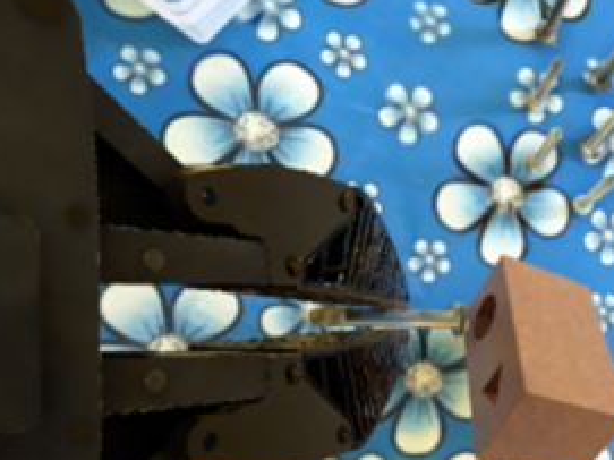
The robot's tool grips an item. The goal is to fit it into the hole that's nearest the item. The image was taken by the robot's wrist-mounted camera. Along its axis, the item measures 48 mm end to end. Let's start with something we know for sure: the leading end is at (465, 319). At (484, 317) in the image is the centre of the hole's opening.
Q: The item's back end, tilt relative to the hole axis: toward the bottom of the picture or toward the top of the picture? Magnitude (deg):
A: Down, 15°
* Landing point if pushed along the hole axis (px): (474, 322)

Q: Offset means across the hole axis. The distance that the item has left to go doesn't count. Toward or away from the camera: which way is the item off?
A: Away from the camera
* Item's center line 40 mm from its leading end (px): (338, 317)
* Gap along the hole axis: 3.0 mm

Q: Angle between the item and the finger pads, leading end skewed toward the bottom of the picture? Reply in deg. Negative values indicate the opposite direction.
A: 0
